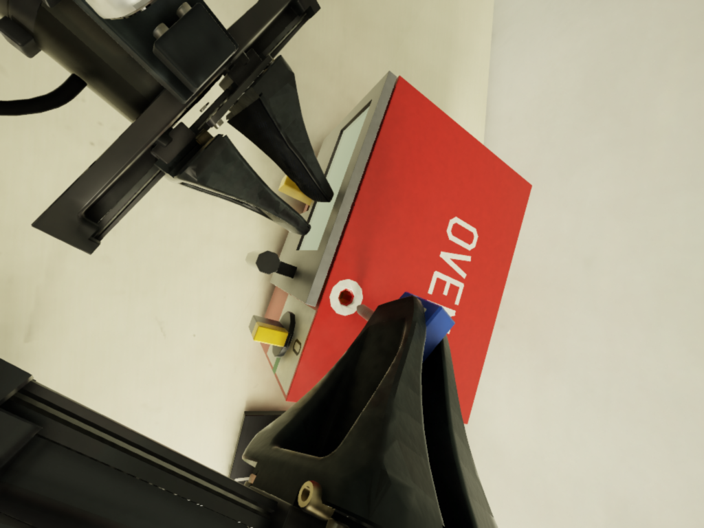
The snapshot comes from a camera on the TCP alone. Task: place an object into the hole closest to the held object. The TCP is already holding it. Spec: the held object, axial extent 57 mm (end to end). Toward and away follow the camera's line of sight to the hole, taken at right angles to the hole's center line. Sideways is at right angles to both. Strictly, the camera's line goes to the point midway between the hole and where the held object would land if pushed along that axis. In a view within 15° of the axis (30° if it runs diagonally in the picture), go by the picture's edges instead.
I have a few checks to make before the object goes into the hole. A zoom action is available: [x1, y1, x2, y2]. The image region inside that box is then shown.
[290, 260, 390, 360]
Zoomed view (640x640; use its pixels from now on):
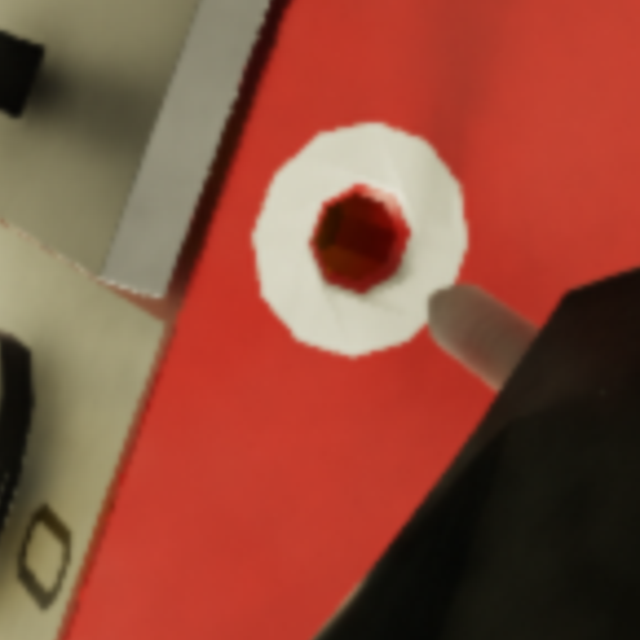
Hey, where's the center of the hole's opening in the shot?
[363, 239]
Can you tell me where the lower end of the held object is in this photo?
[437, 300]
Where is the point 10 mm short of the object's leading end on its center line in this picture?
[485, 335]
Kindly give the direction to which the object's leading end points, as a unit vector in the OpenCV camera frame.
[-0.37, -0.14, 0.92]
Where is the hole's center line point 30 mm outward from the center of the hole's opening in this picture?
[540, 303]
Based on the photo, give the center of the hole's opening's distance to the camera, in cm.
15.3 cm
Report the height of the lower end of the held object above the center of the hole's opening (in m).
0.0031 m
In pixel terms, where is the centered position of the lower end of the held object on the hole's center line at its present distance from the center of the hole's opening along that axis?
[379, 244]
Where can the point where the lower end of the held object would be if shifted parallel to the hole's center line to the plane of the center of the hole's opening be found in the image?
[421, 294]
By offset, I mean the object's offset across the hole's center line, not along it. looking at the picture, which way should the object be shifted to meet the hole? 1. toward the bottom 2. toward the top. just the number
2
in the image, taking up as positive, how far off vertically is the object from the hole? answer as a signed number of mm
-2.7 mm
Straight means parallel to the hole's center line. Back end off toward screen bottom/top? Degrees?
Toward screen bottom, 7°
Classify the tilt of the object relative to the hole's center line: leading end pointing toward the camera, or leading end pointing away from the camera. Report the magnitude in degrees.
away, 2°
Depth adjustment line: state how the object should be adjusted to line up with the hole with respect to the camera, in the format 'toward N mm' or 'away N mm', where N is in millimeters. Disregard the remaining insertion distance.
toward 7.3 mm
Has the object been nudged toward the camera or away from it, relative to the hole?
Away from it
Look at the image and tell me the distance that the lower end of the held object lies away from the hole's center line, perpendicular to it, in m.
0.0078 m
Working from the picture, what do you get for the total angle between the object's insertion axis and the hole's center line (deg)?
7°
